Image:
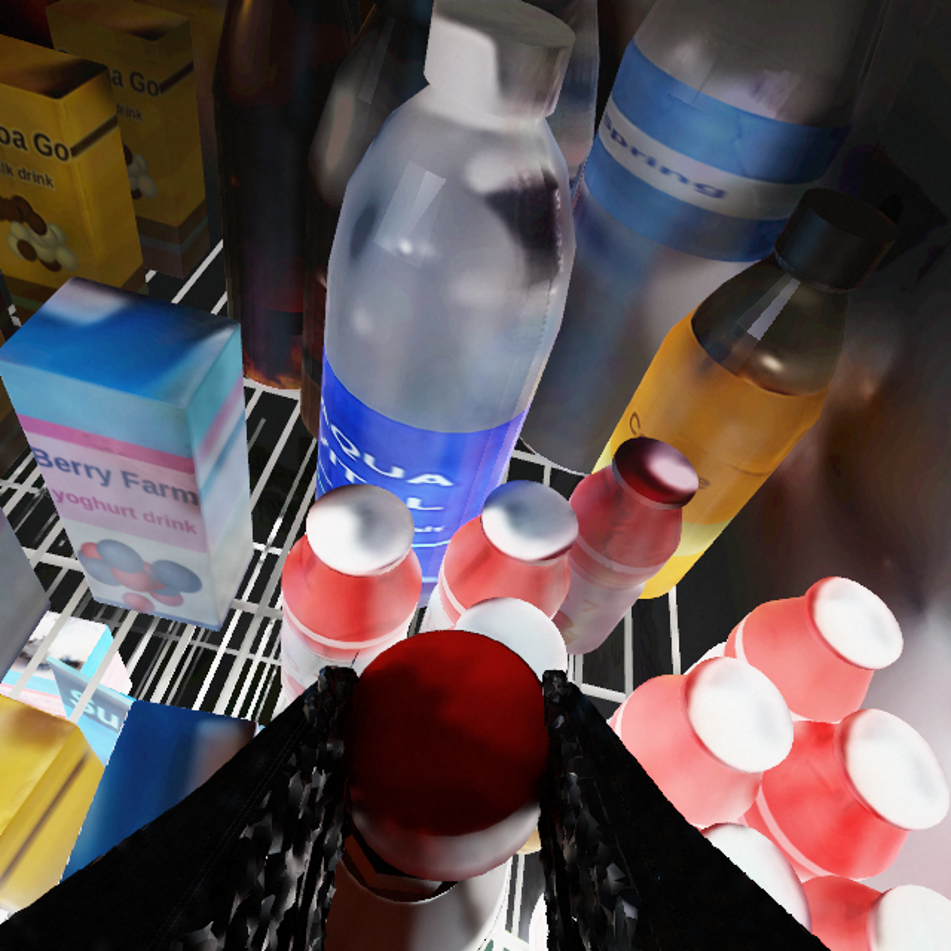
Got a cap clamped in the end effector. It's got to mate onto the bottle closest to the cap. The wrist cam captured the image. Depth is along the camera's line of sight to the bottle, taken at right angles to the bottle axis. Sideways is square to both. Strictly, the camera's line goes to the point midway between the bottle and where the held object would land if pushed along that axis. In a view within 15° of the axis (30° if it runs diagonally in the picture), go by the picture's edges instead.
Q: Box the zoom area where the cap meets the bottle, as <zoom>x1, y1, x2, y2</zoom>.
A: <zoom>250, 541, 660, 951</zoom>
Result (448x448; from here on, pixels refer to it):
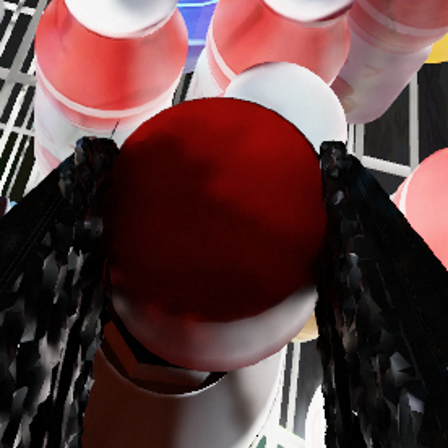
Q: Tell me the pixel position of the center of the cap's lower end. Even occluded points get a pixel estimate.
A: (216, 245)
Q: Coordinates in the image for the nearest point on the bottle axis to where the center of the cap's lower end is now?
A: (192, 261)
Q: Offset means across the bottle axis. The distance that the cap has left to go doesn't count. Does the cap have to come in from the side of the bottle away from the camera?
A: Yes
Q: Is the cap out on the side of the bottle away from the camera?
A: Yes
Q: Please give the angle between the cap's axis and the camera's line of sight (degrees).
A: 21°
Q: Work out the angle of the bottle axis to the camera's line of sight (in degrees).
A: 17°
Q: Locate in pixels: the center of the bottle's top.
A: (186, 272)
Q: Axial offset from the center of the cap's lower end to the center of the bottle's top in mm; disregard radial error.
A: 5.2 mm
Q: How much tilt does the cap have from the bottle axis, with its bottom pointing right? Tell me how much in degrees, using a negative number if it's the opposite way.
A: 12
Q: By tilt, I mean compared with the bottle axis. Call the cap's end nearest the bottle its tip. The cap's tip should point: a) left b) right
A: a
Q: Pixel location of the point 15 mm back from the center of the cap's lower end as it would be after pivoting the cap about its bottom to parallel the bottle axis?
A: (239, 207)
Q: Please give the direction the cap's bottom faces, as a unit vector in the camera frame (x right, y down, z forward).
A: [-0.03, 0.71, 0.71]
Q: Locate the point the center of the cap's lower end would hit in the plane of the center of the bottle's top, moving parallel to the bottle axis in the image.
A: (210, 256)
